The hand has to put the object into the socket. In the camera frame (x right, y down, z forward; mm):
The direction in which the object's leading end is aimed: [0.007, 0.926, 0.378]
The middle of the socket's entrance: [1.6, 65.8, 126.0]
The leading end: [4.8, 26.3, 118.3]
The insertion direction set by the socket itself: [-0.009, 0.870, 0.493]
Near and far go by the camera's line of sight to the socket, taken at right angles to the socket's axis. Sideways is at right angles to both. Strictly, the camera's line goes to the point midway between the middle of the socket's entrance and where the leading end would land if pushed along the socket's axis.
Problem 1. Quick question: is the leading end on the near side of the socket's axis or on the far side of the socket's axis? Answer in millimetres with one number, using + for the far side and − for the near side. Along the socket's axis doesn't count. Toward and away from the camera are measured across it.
13
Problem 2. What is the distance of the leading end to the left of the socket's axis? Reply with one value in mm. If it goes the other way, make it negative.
-2
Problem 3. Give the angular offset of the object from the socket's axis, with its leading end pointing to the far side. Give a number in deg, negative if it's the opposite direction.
-7.3
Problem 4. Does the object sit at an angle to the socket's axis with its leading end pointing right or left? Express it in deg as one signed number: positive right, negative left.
1.3
